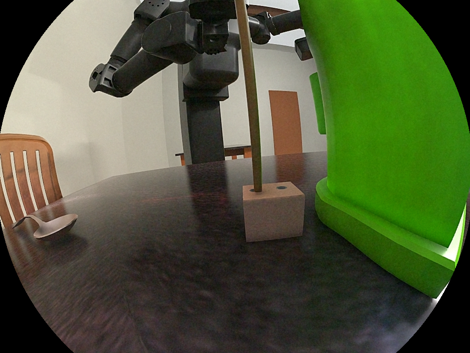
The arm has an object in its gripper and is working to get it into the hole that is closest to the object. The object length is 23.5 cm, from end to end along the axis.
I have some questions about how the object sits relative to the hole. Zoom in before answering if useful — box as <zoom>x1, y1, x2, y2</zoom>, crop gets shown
<zoom>200, 130, 300, 230</zoom>
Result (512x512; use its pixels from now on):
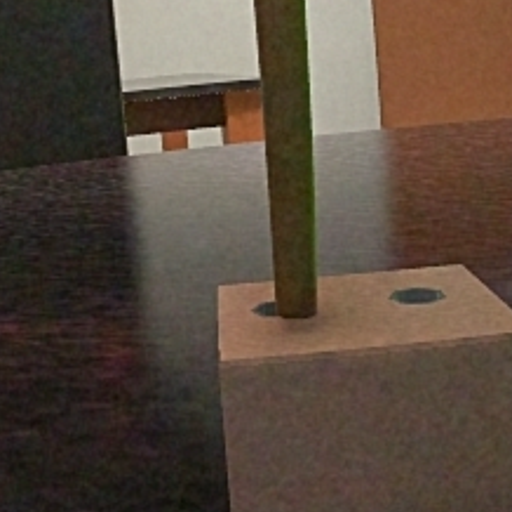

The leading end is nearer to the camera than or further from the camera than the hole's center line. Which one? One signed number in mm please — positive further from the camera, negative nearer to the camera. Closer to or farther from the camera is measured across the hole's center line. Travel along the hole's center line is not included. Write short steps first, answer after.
Leading end at (297, 312), hole at (281, 308)
Gap along the axis ≈ 0.9 mm
Pushed straight in, it lands at (298, 320)
Its miss has a component of 13.6 px nearer to the camera
Scale that way ≈ 2.84 px/mm
Offset = 13.6 / 2.84 = 4.8 mm
Answer: -4.8

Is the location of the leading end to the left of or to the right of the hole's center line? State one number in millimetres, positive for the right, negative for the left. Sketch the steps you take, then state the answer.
Leading end at (297, 312), hole at (281, 308)
Gap along the axis ≈ 0.9 mm
Pushed straight in, it lands at (298, 320)
Its miss has a component of 16.3 px to the right
Scale that way ≈ 9.21 px/mm
Offset = 16.3 / 9.21 = 1.8 mm
Answer: 1.8

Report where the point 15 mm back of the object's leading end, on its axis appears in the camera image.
(290, 170)

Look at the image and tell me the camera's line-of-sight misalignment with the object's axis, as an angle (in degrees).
72

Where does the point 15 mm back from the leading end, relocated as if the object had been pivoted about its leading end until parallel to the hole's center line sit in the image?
(288, 171)
